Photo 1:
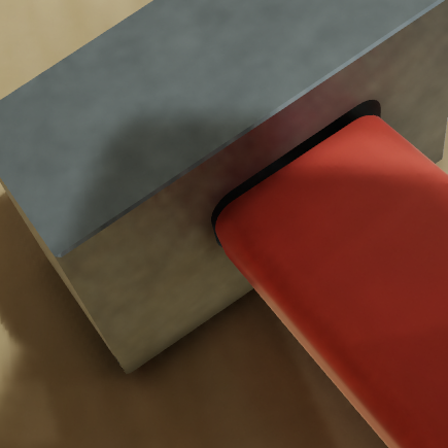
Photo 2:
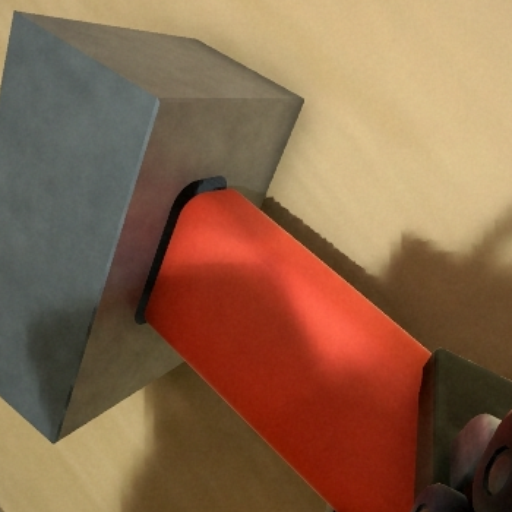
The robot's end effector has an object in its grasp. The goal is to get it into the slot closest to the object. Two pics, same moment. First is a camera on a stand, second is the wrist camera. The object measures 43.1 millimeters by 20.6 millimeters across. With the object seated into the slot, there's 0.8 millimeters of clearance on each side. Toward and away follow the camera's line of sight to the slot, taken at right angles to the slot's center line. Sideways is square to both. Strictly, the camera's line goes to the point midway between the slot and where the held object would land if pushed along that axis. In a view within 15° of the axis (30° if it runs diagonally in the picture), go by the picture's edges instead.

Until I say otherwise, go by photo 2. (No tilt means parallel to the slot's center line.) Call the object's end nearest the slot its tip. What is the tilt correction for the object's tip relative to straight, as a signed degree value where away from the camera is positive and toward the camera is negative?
-5°

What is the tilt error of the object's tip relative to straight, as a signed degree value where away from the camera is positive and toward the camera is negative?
+5°

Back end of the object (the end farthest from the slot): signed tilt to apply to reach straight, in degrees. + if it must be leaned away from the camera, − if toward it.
5°

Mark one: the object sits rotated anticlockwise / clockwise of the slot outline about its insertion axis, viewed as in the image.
anticlockwise

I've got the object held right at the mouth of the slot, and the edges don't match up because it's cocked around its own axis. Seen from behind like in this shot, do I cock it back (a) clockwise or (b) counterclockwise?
a

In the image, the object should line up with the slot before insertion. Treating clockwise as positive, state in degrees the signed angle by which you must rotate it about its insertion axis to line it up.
+3°

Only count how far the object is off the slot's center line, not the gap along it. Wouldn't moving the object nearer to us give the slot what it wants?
Yes

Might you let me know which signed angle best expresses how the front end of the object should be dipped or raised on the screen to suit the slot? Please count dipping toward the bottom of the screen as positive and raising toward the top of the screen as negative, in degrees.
+7°

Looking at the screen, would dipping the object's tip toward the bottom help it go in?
Yes

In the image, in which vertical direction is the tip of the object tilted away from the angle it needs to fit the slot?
Up
